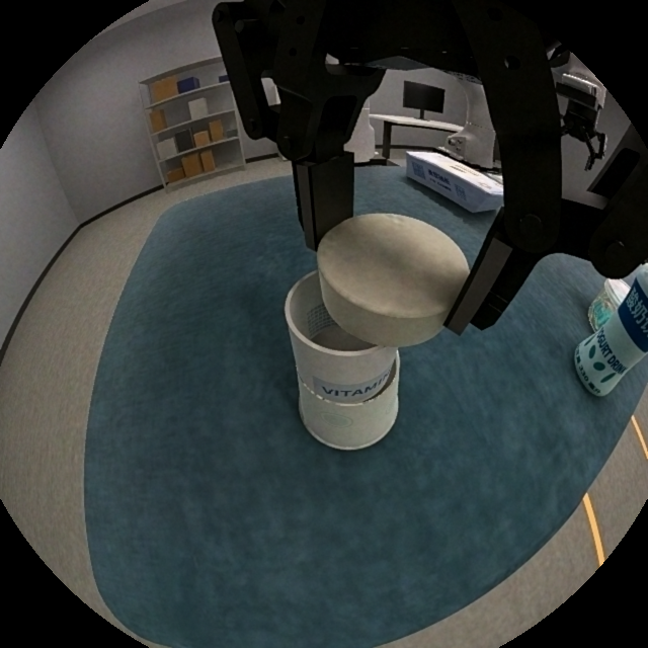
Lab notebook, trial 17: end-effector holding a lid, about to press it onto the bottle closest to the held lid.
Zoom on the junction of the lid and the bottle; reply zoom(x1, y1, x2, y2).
zoom(240, 140, 550, 450)
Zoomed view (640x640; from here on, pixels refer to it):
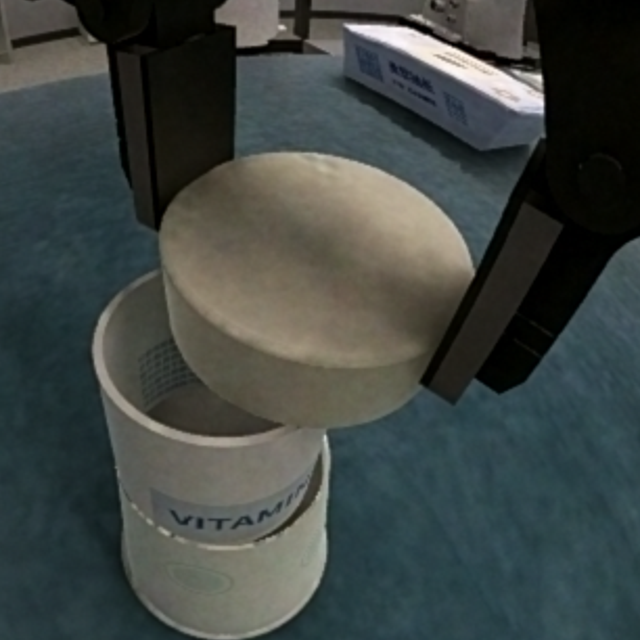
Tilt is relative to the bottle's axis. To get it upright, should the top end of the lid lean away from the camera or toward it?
away
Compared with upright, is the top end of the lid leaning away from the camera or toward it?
toward
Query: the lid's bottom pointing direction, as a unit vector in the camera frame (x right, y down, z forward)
[0.05, 0.57, 0.82]
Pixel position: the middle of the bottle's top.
(221, 336)
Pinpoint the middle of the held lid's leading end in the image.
(307, 308)
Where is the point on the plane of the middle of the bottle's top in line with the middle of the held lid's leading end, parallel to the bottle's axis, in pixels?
(305, 320)
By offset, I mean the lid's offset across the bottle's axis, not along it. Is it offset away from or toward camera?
Away
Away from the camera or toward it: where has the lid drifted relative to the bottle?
Away from it
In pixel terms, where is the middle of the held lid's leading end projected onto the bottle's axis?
(221, 325)
